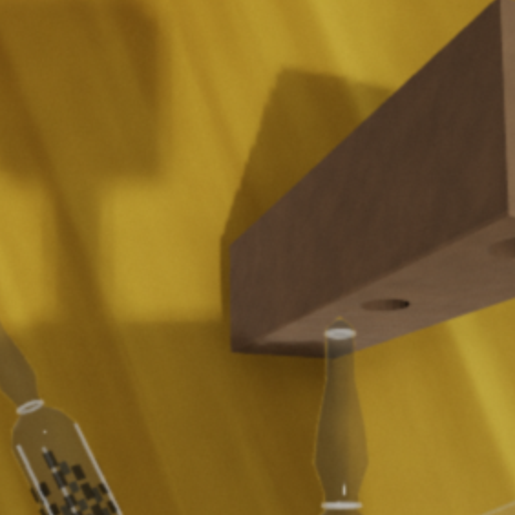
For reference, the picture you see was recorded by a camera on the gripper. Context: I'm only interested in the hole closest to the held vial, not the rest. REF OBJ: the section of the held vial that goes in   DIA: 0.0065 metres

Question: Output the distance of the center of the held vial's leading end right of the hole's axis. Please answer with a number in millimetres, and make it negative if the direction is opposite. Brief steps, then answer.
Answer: Leading end at (339, 316), hole at (384, 305)
Gap along the axis ≈ 2.9 mm
Pushed straight in, it lands at (339, 299)
Its miss has a component of 45.3 px left
Scale that way ≈ 5.75 px/mm
Offset = 45.3 / 5.75 = 7.9 mm
Answer: -7.9
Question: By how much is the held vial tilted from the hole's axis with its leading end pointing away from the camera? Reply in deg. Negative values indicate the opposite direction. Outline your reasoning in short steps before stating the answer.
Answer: If it were straight, the held vial would be seen about 77° from end-on
It's seen about 77° from end-on
Its tail end leans 77 - 77 = 0°
Answer: 0
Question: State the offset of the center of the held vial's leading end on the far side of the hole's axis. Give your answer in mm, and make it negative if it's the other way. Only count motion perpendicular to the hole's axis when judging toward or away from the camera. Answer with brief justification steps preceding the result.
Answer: Leading end at (339, 316), hole at (384, 305)
Gap along the axis ≈ 2.9 mm
Pushed straight in, it lands at (339, 299)
Its miss has a component of 7.3 px towards the camera
Scale that way ≈ 1.4 px/mm
Offset = 7.3 / 1.4 = 5.2 mm
Answer: -5.2
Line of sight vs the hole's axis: 76°
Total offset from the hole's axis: 9.4 mm
